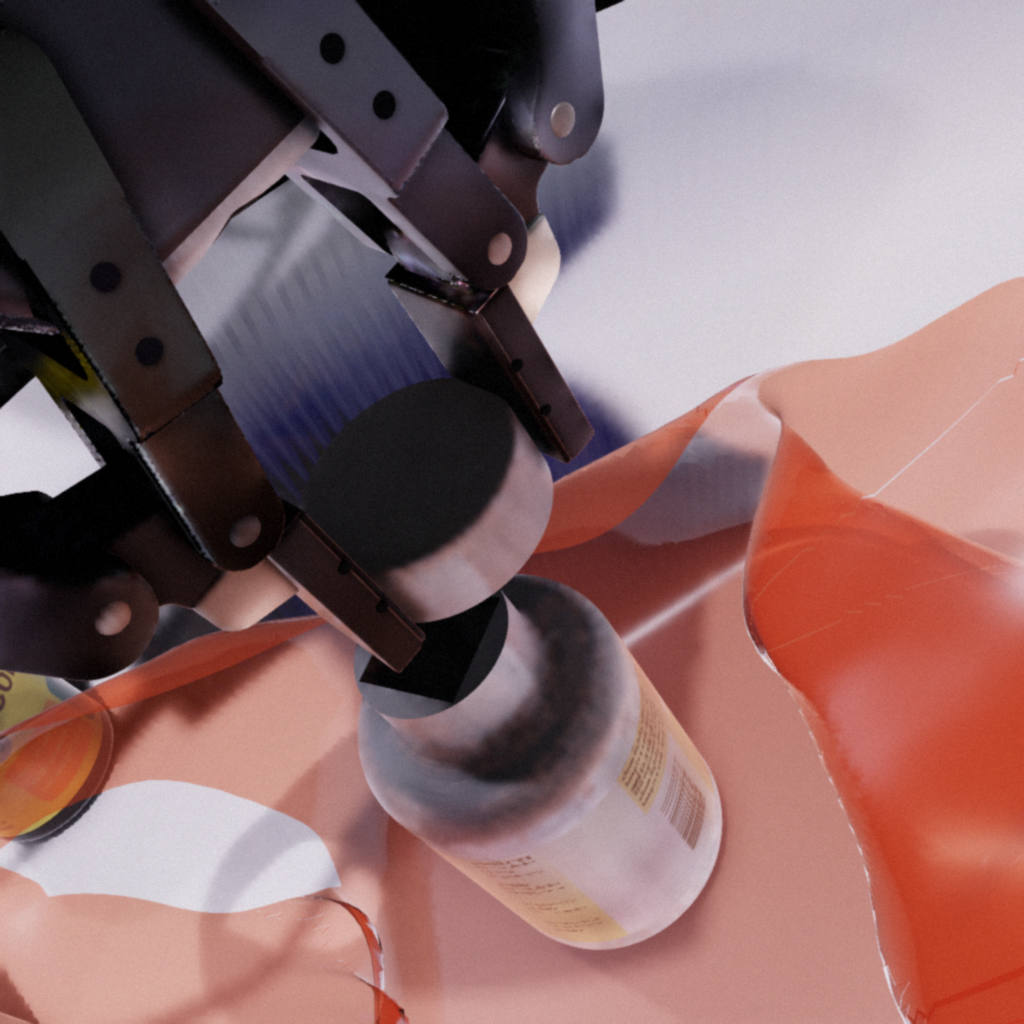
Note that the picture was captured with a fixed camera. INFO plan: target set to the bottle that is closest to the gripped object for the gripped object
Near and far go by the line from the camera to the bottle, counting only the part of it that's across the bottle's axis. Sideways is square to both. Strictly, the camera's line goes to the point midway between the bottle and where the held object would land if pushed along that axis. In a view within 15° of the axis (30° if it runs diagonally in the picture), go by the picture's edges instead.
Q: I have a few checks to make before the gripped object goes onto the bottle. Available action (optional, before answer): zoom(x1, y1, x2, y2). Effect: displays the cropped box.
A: zoom(290, 370, 700, 780)
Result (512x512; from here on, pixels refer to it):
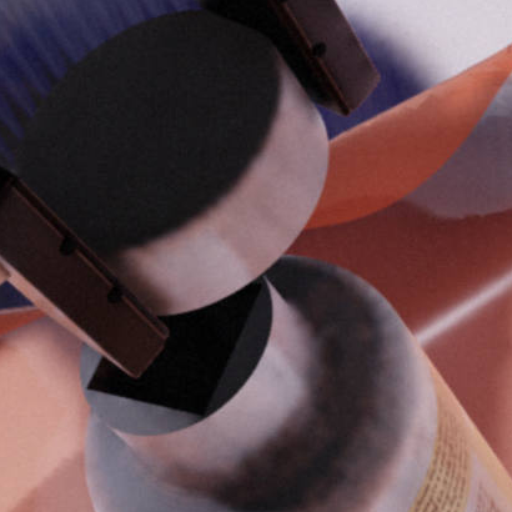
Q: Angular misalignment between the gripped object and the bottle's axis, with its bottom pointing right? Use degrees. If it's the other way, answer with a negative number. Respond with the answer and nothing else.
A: 1
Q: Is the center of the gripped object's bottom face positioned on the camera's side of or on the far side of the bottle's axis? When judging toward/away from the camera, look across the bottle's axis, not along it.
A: Far side
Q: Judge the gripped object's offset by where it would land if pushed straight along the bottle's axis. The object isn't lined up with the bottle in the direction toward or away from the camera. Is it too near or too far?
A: Too far
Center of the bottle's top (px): (174,336)
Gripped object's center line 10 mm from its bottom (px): (159,145)
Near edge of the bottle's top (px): (227,403)
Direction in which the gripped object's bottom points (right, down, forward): [0.42, 0.57, 0.71]
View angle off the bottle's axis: 43°
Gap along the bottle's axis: 0.0180 m
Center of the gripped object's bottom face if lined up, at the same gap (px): (111,268)
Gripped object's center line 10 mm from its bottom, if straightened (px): (160,144)
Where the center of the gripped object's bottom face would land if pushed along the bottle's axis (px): (251,260)
